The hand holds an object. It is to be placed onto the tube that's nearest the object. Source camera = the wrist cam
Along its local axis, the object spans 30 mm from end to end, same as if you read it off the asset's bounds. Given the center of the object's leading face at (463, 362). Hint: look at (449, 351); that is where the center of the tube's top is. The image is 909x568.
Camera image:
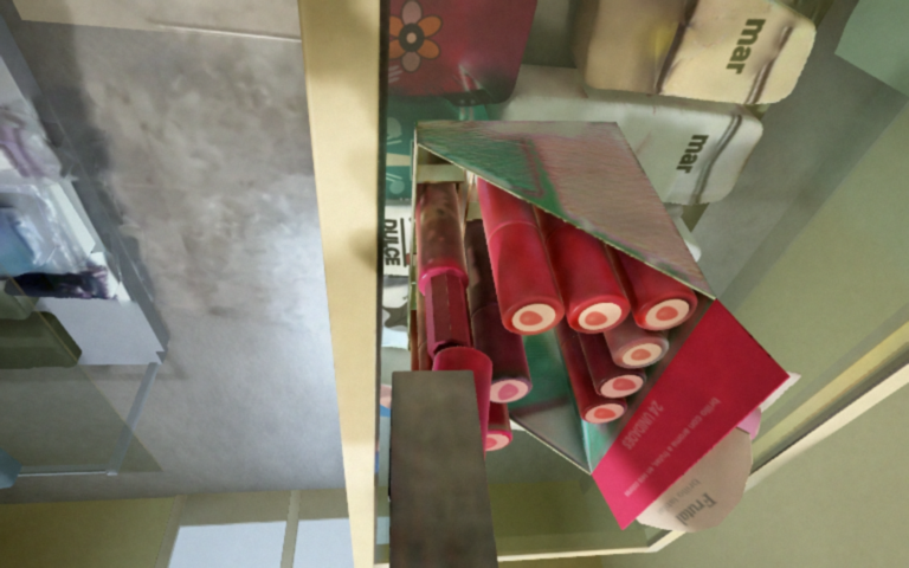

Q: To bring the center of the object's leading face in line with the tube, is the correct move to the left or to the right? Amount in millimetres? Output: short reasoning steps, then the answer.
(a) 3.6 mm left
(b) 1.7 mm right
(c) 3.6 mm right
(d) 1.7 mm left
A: Leading end at (463, 362), tube at (449, 351)
Gap along the axis ≈ 4.6 mm
Pushed straight on, it lands at (461, 349)
Its miss has a component of 12.3 px to the right
Scale that way ≈ 3.38 px/mm
Offset = 12.3 / 3.38 = 3.6 mm
Answer: a
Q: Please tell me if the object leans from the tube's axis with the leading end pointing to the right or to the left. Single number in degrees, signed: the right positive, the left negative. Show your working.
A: Leading end at (463, 362)
10 mm back along its center line: (459, 393)
If it were straight, that would be at (466, 393)
The difference has a component of 7.3 px to the left
At about 3.63 px/mm, that's 7.3 / 3.63 = 2.0 mm
Its tail end leans asin(2.0 / 10) = 12° that way, so its leading end points to the right
Answer: +12
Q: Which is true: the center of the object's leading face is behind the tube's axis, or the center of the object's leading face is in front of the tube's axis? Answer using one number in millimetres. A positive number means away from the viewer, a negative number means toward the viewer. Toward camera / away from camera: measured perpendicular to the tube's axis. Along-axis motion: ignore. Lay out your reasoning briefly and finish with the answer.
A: Leading end at (463, 362), tube at (449, 351)
Gap along the axis ≈ 4.6 mm
Pushed straight on, it lands at (461, 349)
Its miss has a component of 0.9 px toward the viewer
Scale that way ≈ 1.94 px/mm
Offset = 0.9 / 1.94 = 0.5 mm
Answer: -0.5
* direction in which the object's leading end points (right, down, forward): [0.12, -0.73, 0.68]
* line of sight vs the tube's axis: 55 degrees
